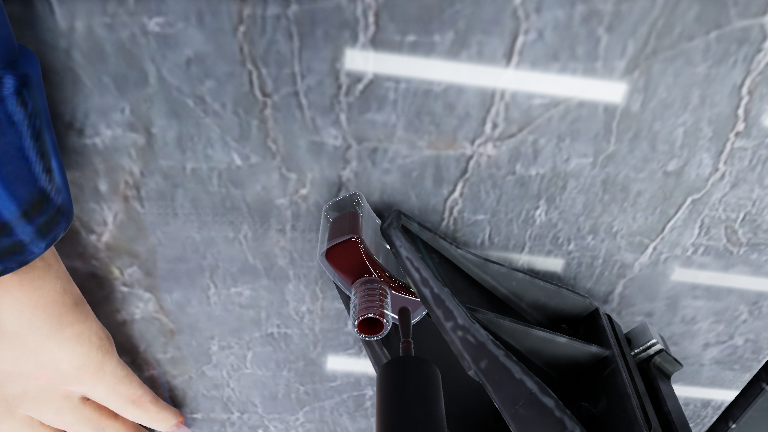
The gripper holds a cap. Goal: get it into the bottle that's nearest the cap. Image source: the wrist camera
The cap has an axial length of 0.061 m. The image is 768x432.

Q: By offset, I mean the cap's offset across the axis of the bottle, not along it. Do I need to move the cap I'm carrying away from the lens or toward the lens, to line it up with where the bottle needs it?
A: I need to move it away from the lens.

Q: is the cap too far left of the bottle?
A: no

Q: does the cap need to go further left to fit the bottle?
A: yes

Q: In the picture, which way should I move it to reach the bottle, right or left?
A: left

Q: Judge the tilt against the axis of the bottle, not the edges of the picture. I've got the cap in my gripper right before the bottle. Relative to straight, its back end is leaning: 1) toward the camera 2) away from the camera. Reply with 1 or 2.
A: 1

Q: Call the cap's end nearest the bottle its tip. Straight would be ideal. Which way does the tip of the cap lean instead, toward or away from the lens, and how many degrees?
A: Away from the lens, 6.0°
